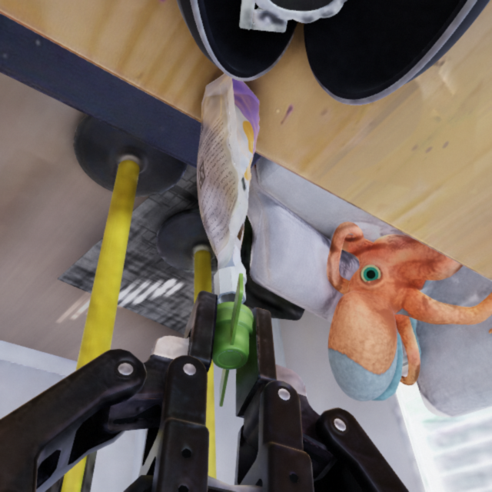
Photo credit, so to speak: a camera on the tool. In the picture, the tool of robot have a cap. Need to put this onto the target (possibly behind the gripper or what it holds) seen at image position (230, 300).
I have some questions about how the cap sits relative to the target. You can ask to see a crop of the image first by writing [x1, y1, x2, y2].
[170, 240, 310, 380]
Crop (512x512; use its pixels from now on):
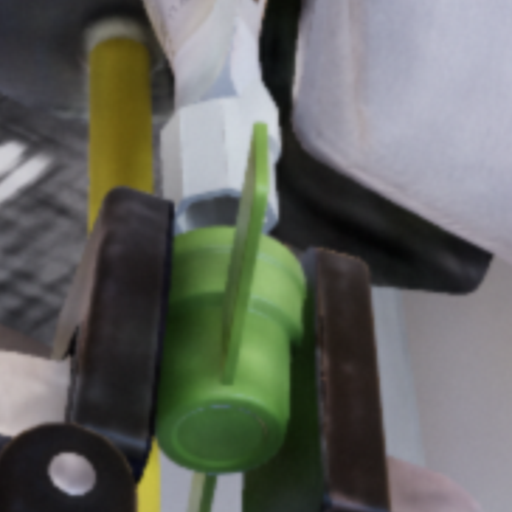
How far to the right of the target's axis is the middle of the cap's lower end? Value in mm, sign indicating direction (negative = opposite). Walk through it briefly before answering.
Leading end at (219, 282), target at (221, 220)
Gap along the axis ≈ 7.5 mm
Pushed straight on, it lands at (216, 223)
Its miss has a component of 5.6 px to the left
Scale that way ≈ 9.15 px/mm
Offset = 5.6 / 9.15 = 0.6 mm
=> -0.6
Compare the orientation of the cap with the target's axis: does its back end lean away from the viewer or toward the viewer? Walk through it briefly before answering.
Leading end at (219, 282)
20 mm back along its center line: (221, 438)
If it were straight, that would be at (230, 457)
The difference has a component of 16.1 px toward the viewer
At about 4.59 px/mm, that's 16.1 / 4.59 = 3.5 mm
Its back end leans asin(3.5 / 20) = 10° that way, so its leading end points away from the viewer
=> toward
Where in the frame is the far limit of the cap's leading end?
(222, 338)
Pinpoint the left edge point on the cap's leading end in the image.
(134, 286)
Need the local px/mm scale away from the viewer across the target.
5.1
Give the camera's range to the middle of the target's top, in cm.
18.2 cm
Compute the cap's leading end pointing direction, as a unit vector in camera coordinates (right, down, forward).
[-0.04, -0.64, 0.77]
